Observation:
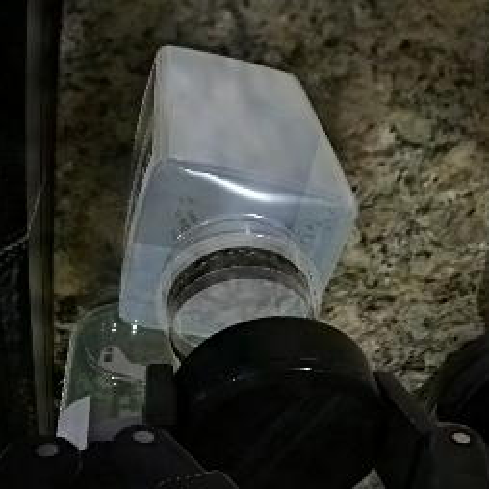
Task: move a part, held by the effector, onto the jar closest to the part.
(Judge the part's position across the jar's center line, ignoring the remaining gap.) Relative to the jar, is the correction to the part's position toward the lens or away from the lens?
Away from the lens
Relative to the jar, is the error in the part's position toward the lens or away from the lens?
Toward the lens
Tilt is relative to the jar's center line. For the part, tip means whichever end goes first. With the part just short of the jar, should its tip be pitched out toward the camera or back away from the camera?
Out toward the camera
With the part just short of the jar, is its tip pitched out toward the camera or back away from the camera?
Back away from the camera
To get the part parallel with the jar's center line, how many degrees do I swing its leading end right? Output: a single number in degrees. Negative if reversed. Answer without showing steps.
+1
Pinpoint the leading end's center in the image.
[272, 397]
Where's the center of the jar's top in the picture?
[243, 335]
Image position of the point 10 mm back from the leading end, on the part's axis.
[276, 424]
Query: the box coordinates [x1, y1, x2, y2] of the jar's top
[165, 274, 319, 387]
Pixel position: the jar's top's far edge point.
[251, 386]
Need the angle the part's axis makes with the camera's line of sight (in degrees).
44
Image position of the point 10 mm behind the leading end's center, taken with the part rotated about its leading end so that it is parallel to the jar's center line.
[276, 427]
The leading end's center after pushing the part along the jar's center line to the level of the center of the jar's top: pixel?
[258, 312]
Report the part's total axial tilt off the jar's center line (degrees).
6
